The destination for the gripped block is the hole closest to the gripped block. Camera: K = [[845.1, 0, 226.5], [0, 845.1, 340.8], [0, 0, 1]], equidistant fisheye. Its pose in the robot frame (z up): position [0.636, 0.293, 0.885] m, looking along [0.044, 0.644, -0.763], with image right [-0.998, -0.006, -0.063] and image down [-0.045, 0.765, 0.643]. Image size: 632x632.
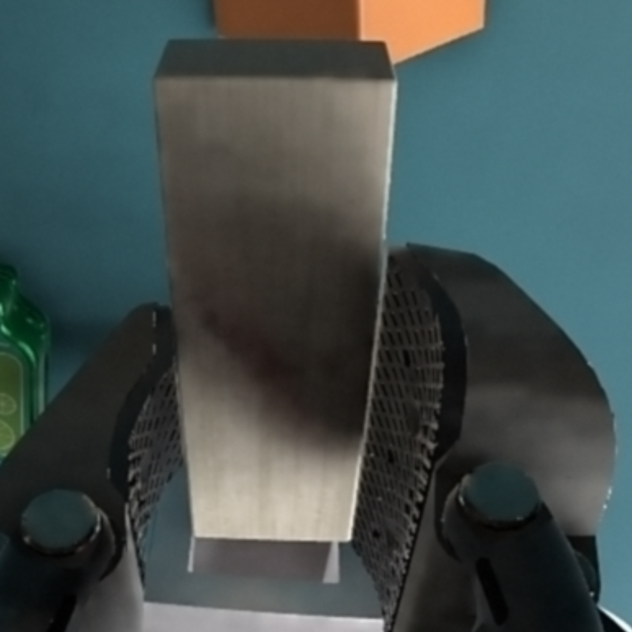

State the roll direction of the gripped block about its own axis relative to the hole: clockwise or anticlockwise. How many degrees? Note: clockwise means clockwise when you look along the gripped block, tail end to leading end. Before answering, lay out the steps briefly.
Across its leading end, its midline runs from [196, 507] to [349, 512]
Matched to the hole, that would run from [196, 508] to [349, 512]
So it's rolled about 0°
=> 0°
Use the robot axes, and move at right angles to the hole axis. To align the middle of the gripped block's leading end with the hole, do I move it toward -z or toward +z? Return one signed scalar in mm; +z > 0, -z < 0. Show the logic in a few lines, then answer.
Move to the right ≈ -0.4 mm, along [-0.99, 0.05, 0.09]
Move further from the camera ≈ 1.6 mm, along [-0.09, 0.00, -1.00]
z: -0.4 × 0.09 + 1.6 × -1.0 = -1.6 mm
=> -1.6
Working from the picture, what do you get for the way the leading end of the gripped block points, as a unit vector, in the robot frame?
[-0.04, 1.00, 0.00]
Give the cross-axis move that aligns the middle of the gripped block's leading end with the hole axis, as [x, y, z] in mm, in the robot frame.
[0.2, 0.0, -1.7]
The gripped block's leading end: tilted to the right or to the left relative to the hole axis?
Right
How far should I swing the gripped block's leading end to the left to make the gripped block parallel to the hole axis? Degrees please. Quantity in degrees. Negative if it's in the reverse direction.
5
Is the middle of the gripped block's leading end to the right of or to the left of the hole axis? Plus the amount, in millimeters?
Right, 0.4 mm
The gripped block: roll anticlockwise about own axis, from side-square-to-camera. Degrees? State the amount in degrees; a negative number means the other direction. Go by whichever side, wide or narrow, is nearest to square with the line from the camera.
-1
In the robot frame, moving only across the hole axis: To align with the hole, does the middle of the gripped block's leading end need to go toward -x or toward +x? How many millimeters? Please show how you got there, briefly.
Move to the right ≈ -0.4 mm, along [-0.99, 0.05, 0.09]
Move further from the camera ≈ 1.6 mm, along [-0.09, 0.00, -1.00]
x: -0.4 × -0.99 + 1.6 × -0.09 = 0.3 mm
=> +x, 0.3 mm
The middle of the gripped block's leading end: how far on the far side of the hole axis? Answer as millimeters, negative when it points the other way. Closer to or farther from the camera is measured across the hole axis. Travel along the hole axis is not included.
-1.6
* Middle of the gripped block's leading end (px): [272, 510]
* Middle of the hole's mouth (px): [265, 547]
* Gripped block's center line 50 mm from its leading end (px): [274, 305]
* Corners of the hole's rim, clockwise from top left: [194, 512], [337, 523], [339, 583], [187, 571]
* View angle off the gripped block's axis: 38°
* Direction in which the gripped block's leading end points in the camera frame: [0.03, 0.76, 0.64]
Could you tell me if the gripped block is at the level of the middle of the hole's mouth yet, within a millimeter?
No
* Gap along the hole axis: 14.6 mm
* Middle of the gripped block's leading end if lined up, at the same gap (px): [271, 503]
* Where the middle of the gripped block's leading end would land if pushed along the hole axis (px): [265, 553]
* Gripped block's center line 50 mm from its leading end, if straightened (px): [302, 306]
